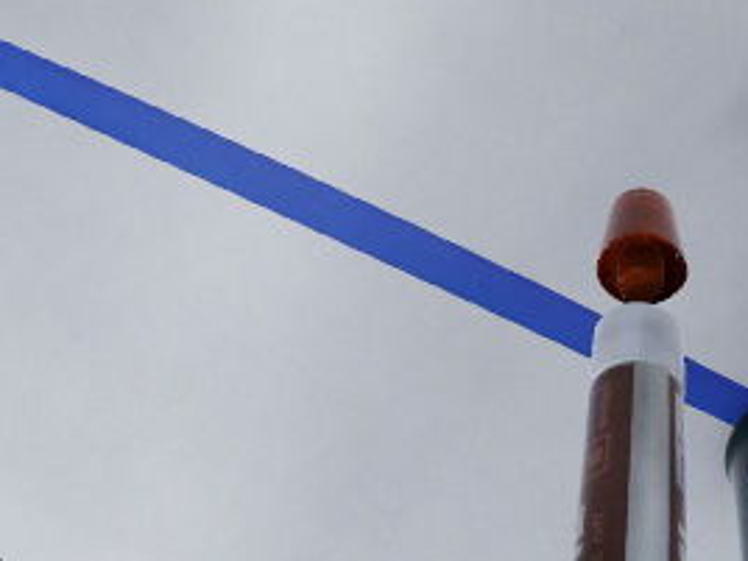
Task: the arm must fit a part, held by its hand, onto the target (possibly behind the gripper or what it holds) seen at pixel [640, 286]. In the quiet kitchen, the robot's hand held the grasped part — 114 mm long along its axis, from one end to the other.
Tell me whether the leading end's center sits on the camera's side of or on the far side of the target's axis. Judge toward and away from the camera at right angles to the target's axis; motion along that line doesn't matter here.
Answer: Far side
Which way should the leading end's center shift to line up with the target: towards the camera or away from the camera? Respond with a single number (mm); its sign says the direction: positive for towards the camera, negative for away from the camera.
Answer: 8
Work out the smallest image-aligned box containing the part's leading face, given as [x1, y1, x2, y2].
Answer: [594, 301, 683, 369]
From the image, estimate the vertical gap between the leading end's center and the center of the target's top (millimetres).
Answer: 6 mm
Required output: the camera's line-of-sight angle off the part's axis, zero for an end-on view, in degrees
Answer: 40°
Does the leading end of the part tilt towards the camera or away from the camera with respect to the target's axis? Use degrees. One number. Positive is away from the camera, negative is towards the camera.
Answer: -1
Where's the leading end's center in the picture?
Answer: (638, 337)
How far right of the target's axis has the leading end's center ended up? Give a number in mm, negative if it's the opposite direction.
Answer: 0
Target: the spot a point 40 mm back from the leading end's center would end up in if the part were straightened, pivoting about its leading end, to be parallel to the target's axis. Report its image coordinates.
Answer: (635, 495)
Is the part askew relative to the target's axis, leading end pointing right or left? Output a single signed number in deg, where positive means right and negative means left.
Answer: 1
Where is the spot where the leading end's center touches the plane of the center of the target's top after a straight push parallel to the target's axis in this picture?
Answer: (639, 318)
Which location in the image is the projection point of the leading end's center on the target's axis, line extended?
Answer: (640, 304)
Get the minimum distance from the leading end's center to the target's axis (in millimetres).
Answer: 8 mm
